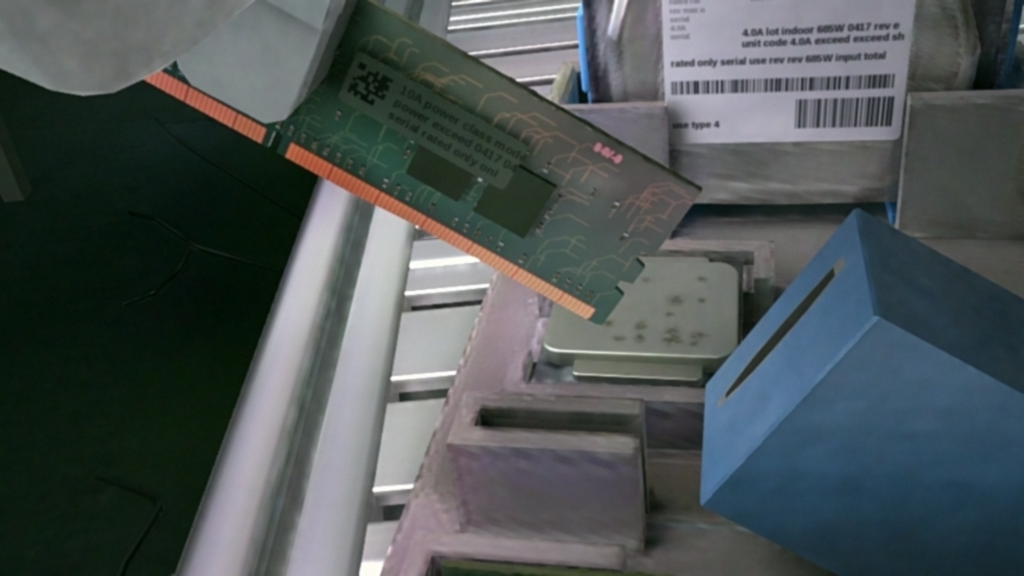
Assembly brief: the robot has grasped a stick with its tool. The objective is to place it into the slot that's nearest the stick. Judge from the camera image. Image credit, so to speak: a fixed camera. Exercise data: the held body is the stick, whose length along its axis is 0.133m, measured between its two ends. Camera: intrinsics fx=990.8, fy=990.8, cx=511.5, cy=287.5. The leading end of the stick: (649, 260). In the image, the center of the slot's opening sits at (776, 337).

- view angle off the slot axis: 70°
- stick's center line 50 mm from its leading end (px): (370, 105)
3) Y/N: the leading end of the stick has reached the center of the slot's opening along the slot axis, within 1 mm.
no
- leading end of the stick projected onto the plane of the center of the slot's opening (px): (793, 337)
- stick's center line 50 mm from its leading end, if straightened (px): (367, 111)
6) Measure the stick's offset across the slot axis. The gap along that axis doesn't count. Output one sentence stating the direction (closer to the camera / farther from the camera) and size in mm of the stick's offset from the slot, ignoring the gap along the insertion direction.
The stick is 7 mm closer to the camera.
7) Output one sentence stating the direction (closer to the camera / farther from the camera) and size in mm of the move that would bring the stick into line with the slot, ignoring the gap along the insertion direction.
Move it 7 mm farther from the camera.
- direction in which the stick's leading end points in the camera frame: [0.87, 0.48, 0.11]
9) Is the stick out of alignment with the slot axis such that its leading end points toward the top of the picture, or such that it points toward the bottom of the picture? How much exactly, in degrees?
down, 1°
